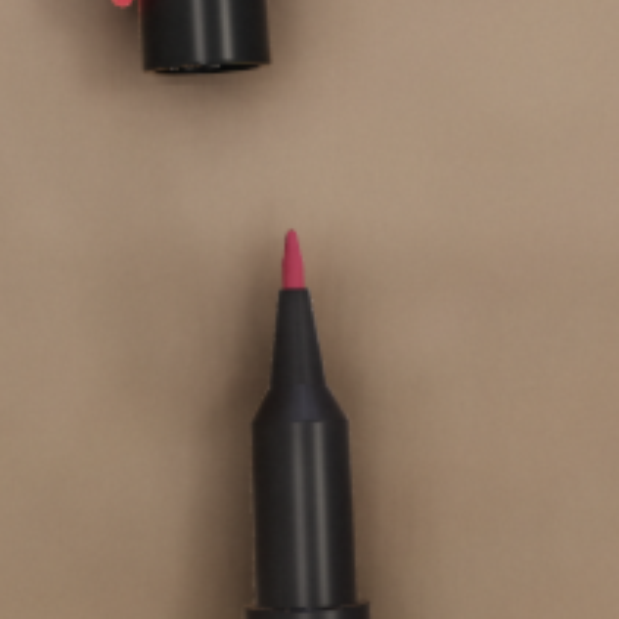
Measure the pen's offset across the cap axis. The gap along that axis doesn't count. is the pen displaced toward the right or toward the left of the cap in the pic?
toward the right
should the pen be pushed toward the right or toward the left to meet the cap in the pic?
toward the left
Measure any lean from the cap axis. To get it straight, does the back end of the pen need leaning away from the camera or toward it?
Away from the camera
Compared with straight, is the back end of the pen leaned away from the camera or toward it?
Toward the camera
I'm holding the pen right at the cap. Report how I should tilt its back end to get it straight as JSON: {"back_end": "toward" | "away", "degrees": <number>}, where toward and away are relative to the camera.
{"back_end": "away", "degrees": 6.2}
